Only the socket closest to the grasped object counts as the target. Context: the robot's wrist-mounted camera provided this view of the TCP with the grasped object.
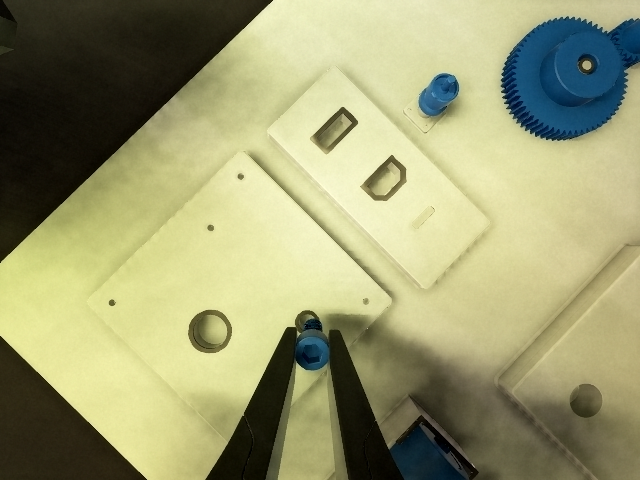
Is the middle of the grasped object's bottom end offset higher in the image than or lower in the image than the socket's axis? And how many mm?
Higher, 2.6 mm
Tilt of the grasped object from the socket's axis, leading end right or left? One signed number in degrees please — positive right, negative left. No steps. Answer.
1
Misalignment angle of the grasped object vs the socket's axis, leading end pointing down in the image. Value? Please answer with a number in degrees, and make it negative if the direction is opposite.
-5
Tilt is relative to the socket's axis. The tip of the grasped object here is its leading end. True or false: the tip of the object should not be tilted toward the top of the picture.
True
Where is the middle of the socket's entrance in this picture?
(307, 323)
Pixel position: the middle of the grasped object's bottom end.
(313, 326)
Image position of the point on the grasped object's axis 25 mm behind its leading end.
(312, 350)
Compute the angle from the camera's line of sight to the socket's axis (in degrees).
14°
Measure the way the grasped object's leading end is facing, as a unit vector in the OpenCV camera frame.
[-0.01, -0.07, 1.00]
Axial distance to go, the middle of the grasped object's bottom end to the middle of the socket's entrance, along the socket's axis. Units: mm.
Can't tell exactly when looking along the axis: probably 15 to 32 mm. A side view would settle it.
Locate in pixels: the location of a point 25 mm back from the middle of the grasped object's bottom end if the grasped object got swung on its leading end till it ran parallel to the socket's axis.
(313, 344)
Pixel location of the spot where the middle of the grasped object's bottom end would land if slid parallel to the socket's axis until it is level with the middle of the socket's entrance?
(312, 317)
